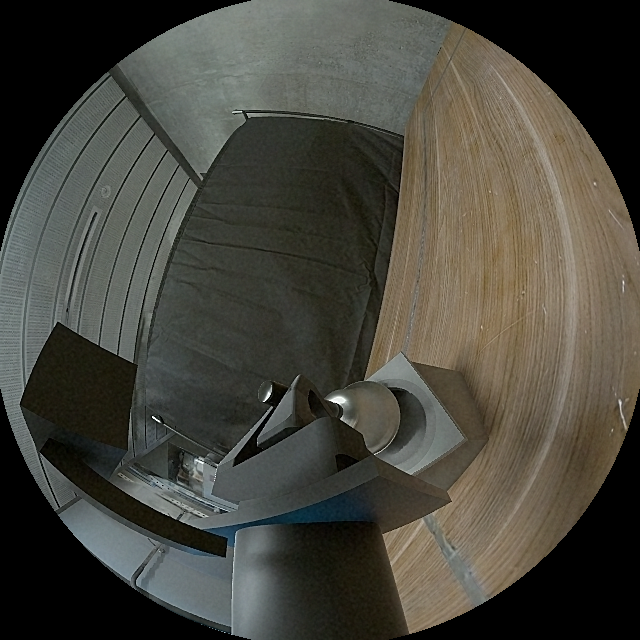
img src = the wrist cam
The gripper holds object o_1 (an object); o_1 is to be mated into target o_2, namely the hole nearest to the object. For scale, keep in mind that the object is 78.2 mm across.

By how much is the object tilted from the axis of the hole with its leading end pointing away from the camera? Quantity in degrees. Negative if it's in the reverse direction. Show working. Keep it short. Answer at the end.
If it were straight, the object would be seen about 31° from end-on
It's seen about 26° from end-on
Its back end leans 31 - 26 = 5° towards the camera, so its leading end points away from the camera
=> 5
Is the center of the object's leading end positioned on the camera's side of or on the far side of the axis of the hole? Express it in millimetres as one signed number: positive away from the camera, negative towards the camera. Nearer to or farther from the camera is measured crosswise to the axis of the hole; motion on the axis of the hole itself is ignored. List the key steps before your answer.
Leading end at (362, 418), hole at (386, 426)
Gap along the axis ≈ 6.4 mm
Pushed straight in, it lands at (365, 419)
Its miss has a component of 21.9 px away from the camera
Scale that way ≈ 0.9 px/mm
Offset = 21.9 / 0.9 = 24.3 mm
=> 24.3
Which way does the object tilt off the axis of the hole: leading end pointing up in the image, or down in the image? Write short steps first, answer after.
Leading end at (362, 418)
50 mm back along its center line: (336, 412)
If it were straight, that would be at (332, 408)
The difference has a component of 2.4 px down in the image
At about 1.22 px/mm, that's 2.4 / 1.22 = 2.0 mm
Its back end leans asin(2.0 / 50) = 2° that way, so its leading end points up in the image
=> up
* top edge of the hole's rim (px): (398, 387)
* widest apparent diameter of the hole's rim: 82 px
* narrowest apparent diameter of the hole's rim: 73 px
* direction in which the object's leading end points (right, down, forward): [0.57, 0.45, 0.69]
